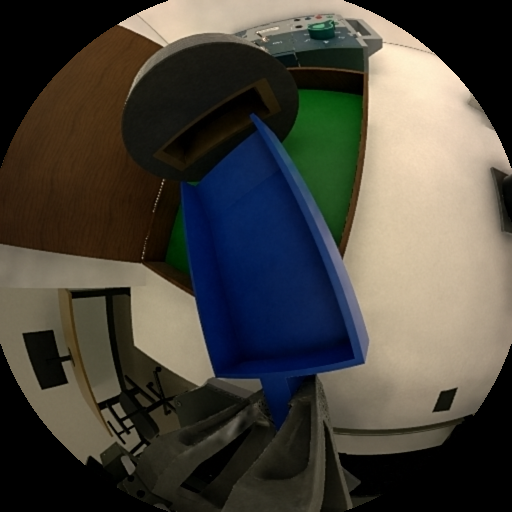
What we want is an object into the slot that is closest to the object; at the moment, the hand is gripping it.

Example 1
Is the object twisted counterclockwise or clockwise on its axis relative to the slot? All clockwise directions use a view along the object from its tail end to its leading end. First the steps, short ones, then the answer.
Across its leading end, its midline runs from [193, 188] to [264, 123]
Matched to the slot, that would run from [186, 184] to [270, 130]
So it's rolled about 11° counterclockwise
So: Counterclockwise
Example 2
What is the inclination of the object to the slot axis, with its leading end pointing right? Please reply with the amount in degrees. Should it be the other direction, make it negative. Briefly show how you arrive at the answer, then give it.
Leading end at [224, 157]
50 mm back along its center line: [239, 208]
If it were straight, that would be at [243, 214]
The difference has a component of 2.1 px left
At about 1.64 px/mm, that's 2.1 / 1.64 = 1.3 mm
Its tail end leans asin(1.3 / 50) = 1° that way, so its leading end points right
So: 1
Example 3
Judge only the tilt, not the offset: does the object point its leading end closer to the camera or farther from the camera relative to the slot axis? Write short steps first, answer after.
If it were straight, the object would be seen about 48° from end-on
It's seen about 39° from end-on
Its tail end leans 48 - 39 = 9° closer to the camera, so its leading end points farther from the camera
So: Farther
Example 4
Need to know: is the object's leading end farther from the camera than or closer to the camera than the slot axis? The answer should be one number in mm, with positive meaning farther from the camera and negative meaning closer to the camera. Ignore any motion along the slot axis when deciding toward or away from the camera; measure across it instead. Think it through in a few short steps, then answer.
Leading end at [224, 157], slot at [214, 128]
Gap along the axis ≈ 17.4 mm
Pushed straight in, it lands at [219, 143]
Its miss has a component of 15.6 px farther from the camera
Scale that way ≈ 0.92 px/mm
Offset = 15.6 / 0.92 = 17.0 mm
So: 17.0
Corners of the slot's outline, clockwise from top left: [162, 150], [255, 86], [270, 112], [186, 164]
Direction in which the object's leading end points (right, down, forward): [-0.27, -0.90, 0.33]
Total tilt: 10°
